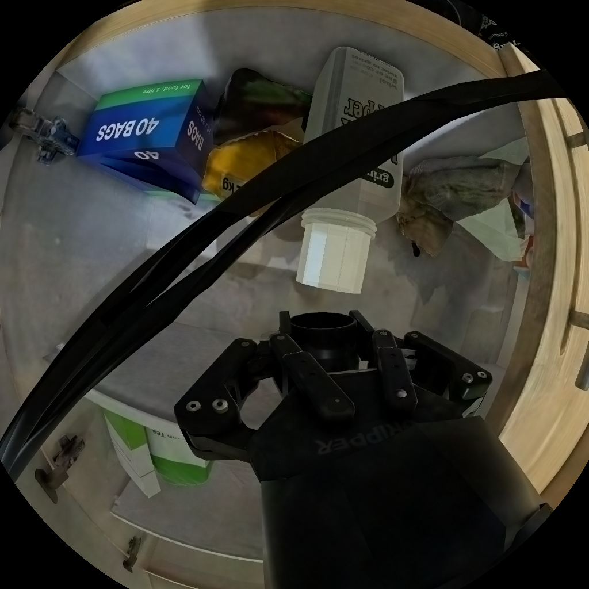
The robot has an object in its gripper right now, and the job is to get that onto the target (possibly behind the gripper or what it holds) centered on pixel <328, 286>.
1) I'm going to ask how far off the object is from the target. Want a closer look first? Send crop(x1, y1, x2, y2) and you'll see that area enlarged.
crop(260, 250, 400, 390)
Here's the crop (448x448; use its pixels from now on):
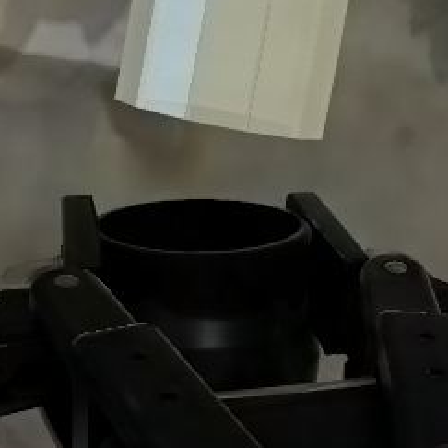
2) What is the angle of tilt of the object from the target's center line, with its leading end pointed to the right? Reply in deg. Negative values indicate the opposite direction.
-11
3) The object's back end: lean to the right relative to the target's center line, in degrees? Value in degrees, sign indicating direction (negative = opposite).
11
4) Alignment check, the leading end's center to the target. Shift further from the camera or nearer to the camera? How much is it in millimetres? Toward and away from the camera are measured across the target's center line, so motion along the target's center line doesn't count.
Can't tell exactly from this view: somewhere between 10.0 mm nearer and 8.0 mm further. I'd look again from closer, or from another side.
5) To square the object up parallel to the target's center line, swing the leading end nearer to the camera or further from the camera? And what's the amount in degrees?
2° further
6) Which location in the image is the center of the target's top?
(218, 116)
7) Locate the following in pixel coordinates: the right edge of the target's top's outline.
(321, 137)
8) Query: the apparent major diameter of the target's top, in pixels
207
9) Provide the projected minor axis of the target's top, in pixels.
18
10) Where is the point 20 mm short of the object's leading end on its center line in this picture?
(198, 310)
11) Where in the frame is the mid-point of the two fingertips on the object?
(188, 228)
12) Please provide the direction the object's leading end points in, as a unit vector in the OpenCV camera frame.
[-0.03, -0.99, -0.15]
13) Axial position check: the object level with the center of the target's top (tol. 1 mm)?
no
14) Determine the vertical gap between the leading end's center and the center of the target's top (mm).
23.0
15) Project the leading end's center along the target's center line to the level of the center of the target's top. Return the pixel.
(220, 114)
